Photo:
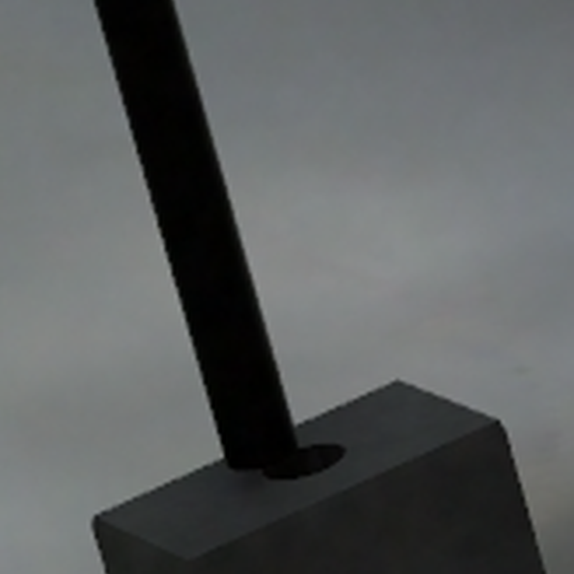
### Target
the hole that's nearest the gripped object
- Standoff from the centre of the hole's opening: 0.5 mm
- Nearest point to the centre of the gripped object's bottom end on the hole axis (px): (301, 453)
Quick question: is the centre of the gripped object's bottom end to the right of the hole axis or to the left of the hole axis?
Left
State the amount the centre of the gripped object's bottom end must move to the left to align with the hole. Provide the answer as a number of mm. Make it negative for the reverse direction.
-2.1
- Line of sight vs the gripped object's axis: 69°
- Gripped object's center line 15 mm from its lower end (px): (193, 210)
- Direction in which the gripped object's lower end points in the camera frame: [0.25, 0.89, 0.38]
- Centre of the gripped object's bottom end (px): (263, 454)
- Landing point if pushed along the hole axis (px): (265, 463)
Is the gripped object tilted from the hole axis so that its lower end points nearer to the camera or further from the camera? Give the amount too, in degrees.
Further, 1°
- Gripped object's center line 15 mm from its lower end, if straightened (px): (191, 210)
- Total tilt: 1°
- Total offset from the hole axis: 2.6 mm
